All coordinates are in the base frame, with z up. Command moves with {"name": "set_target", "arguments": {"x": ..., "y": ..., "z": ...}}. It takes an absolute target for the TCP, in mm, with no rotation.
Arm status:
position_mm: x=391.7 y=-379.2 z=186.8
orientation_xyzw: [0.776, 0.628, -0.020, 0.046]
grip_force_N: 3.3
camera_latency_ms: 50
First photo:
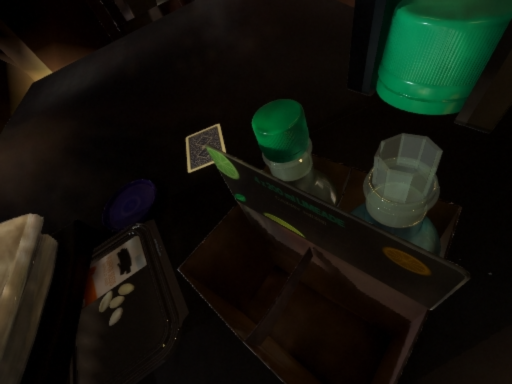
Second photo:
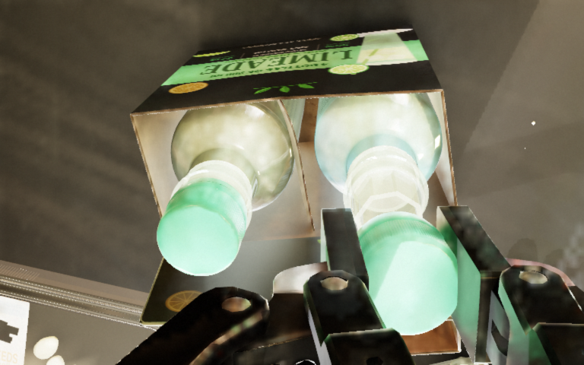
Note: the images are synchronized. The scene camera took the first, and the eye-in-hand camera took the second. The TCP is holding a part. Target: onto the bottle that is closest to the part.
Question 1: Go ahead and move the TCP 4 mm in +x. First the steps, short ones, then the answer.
Now at x=391.7 y=-379.2 z=186.8
Move by x=4.0 y=0.0 z=0.0
x: 391.7 + 4.0 = 395.7
y: -379.2 + 0.0 = -379.2
z: 186.8 + 0.0 = 186.8
So: {"name": "set_target", "arguments": {"x": 395.7, "y": -379.2, "z": 186.8}}
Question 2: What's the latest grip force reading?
3.3 N
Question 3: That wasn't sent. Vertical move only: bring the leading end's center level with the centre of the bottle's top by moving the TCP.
{"name": "set_target", "arguments": {"x": 391.7, "y": -379.2, "z": 163.1}}
